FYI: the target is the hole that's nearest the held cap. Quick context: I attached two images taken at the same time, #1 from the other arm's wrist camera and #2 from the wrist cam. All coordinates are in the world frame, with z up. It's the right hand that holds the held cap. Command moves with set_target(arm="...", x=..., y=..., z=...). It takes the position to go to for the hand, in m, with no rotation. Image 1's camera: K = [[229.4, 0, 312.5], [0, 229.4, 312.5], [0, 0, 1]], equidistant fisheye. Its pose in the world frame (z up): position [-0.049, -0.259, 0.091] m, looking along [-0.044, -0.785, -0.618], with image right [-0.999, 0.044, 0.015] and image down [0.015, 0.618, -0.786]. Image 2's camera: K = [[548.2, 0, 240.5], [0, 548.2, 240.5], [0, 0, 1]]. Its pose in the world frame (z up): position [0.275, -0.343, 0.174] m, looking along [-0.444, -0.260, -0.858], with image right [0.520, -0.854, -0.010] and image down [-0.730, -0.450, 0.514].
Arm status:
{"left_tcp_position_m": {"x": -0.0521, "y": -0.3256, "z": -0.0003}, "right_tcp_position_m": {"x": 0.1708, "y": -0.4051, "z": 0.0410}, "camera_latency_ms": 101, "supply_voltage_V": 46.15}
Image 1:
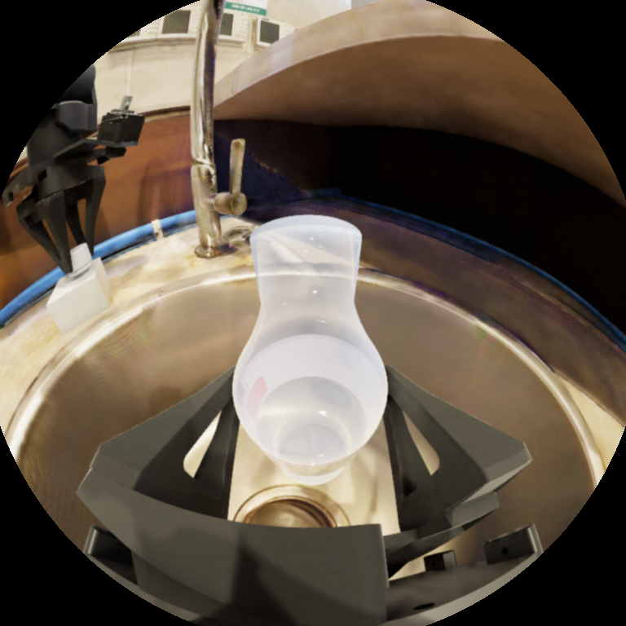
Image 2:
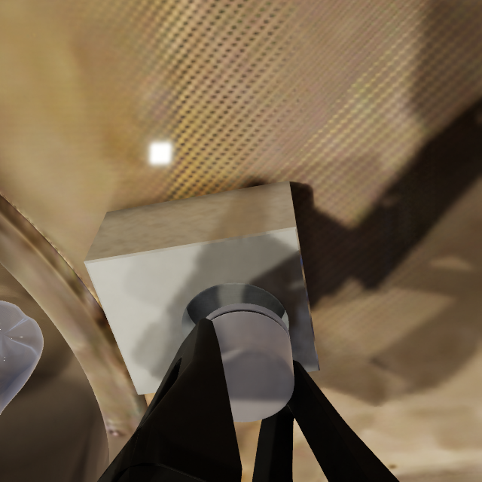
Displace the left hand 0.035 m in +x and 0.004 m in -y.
set_target(arm="left", x=-0.0171, y=-0.3296, z=-0.0003)
